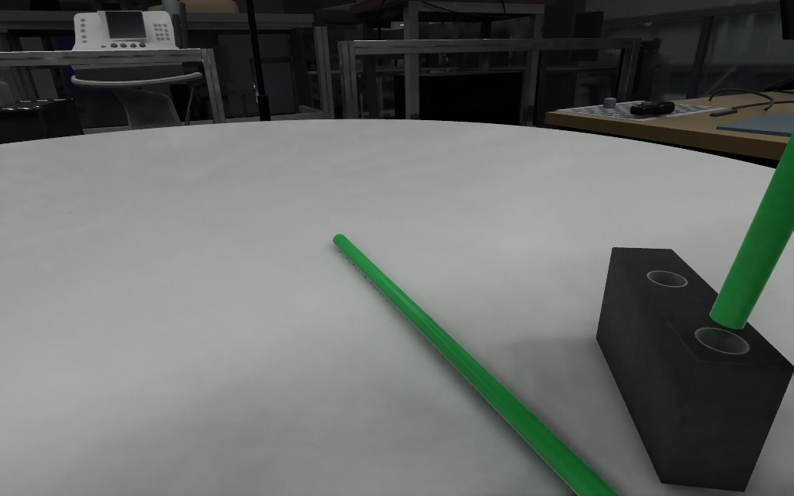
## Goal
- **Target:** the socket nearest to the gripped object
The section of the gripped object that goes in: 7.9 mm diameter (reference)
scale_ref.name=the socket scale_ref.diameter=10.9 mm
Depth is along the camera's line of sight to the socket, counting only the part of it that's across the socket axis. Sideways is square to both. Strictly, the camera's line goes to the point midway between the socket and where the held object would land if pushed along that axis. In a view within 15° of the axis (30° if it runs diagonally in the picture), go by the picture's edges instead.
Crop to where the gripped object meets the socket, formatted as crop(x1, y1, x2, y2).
crop(604, 190, 794, 380)
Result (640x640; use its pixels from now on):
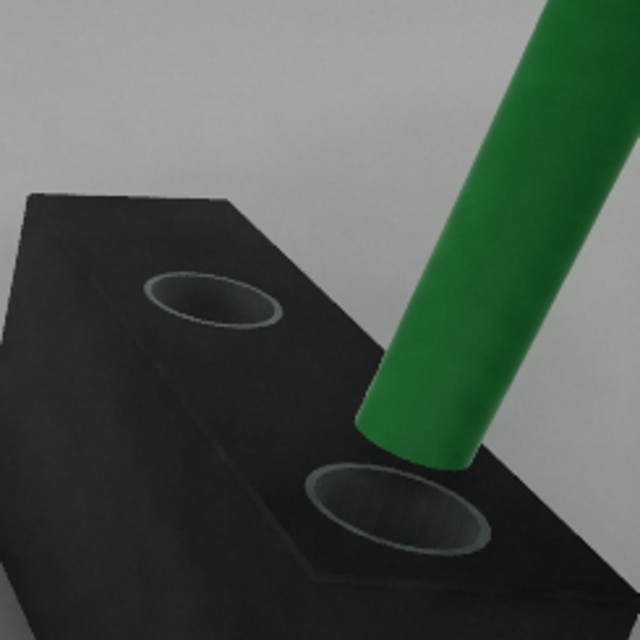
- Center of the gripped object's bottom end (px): (411, 440)
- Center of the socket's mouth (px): (396, 507)
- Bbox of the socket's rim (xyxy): [314, 467, 480, 550]
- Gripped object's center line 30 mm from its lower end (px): (592, 73)
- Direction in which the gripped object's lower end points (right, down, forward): [-0.11, 0.91, 0.41]
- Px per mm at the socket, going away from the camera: 6.2
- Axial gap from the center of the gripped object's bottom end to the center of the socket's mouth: 6.0 mm
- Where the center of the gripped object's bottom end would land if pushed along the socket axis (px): (391, 506)

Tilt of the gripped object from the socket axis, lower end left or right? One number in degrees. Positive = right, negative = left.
-6.4

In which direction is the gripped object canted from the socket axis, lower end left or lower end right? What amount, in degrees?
Left, 6.4°

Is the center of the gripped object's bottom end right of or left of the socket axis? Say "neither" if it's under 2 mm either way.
neither
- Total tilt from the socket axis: 7.9°
